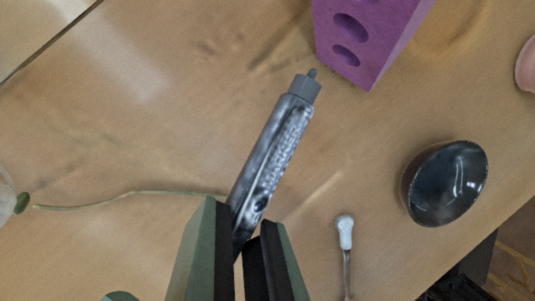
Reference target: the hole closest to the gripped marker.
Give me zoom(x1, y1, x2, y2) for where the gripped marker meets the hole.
zoom(160, 0, 450, 290)
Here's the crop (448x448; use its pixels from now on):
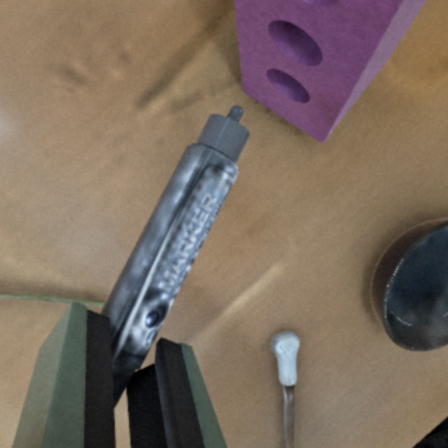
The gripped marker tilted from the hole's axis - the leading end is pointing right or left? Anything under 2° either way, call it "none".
left
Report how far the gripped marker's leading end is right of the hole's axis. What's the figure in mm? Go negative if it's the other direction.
-2
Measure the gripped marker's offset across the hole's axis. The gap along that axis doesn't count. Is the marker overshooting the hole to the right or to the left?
left
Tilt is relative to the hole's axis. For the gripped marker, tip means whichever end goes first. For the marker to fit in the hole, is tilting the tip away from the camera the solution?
No
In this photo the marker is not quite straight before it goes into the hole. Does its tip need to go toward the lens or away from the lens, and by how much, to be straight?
Toward the lens, 7°
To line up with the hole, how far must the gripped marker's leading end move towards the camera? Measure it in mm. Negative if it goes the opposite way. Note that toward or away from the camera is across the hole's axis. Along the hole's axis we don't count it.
-6
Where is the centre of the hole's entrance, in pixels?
[294, 44]
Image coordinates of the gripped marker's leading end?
[239, 106]
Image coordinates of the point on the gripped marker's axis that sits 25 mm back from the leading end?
[204, 175]
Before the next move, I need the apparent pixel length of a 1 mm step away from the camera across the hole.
1.4
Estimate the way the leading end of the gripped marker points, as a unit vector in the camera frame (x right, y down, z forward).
[0.45, -0.89, 0.03]
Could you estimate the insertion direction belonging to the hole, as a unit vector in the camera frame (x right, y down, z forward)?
[0.60, -0.80, -0.09]
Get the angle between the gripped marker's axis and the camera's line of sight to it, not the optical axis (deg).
69
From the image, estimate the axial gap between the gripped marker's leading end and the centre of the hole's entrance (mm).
28
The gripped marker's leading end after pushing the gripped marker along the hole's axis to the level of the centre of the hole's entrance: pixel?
[294, 33]
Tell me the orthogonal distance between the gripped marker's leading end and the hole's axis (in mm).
6
